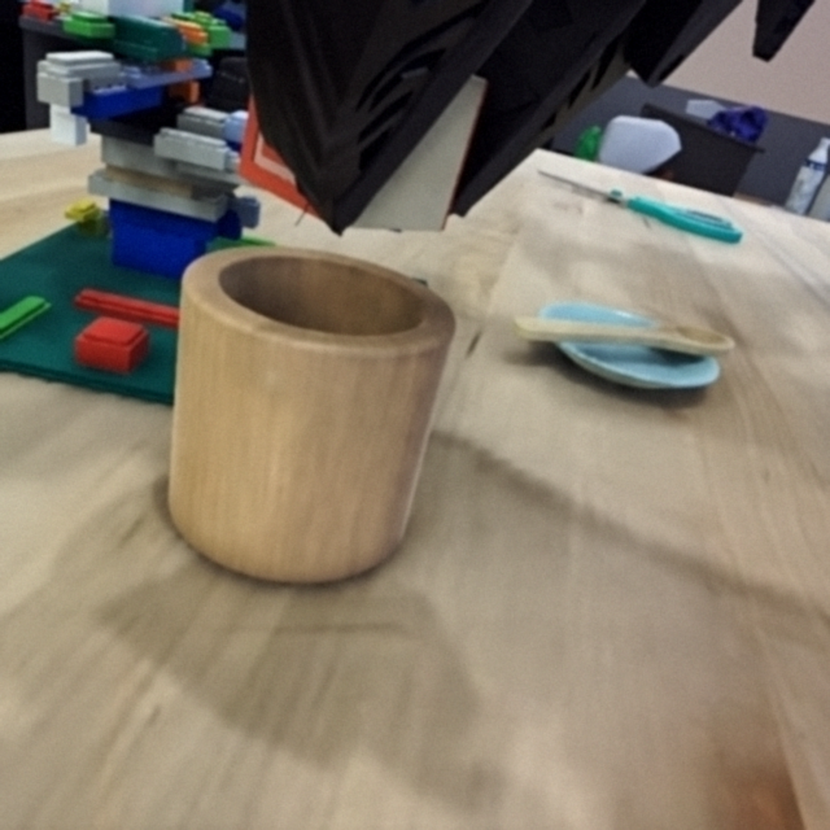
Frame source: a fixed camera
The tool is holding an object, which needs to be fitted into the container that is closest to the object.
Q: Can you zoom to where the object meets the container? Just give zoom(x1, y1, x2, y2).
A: zoom(150, 130, 510, 490)
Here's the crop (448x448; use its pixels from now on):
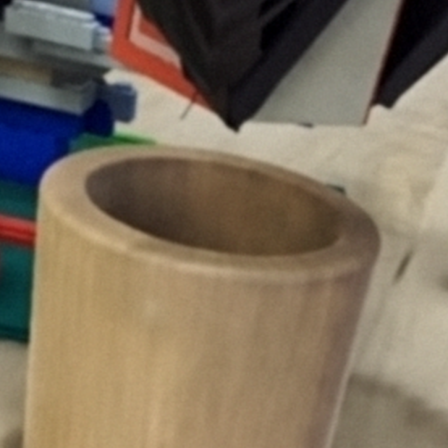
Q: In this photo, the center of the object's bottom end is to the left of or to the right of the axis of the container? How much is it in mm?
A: Right, 0.8 mm
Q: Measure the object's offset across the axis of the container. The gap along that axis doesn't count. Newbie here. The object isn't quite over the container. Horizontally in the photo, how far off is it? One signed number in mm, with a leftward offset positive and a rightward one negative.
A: -0.8 mm
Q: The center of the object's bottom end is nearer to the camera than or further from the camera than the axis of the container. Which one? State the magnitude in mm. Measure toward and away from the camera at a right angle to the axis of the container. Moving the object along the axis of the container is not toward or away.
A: Nearer, 3.8 mm
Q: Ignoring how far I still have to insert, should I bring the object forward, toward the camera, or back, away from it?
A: I should bring it back.
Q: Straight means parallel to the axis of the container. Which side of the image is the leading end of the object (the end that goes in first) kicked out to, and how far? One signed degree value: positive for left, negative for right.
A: 4°
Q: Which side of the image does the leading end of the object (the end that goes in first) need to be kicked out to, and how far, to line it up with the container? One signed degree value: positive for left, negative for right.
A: -4°
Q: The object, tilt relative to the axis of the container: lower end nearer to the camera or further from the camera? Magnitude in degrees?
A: Nearer, 2 deg
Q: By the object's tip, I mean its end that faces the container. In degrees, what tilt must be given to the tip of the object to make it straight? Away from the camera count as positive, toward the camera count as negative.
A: +2°
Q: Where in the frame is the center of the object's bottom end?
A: (240, 92)
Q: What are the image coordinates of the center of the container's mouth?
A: (218, 199)
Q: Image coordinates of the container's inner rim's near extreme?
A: (209, 249)
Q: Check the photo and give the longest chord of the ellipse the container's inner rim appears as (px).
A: 262 px
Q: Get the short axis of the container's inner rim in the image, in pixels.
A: 90 px
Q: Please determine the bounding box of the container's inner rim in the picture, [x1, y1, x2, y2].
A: [85, 154, 343, 254]
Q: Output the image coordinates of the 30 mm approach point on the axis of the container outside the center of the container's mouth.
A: (246, 20)
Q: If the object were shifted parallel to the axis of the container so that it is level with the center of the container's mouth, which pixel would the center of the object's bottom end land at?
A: (221, 208)
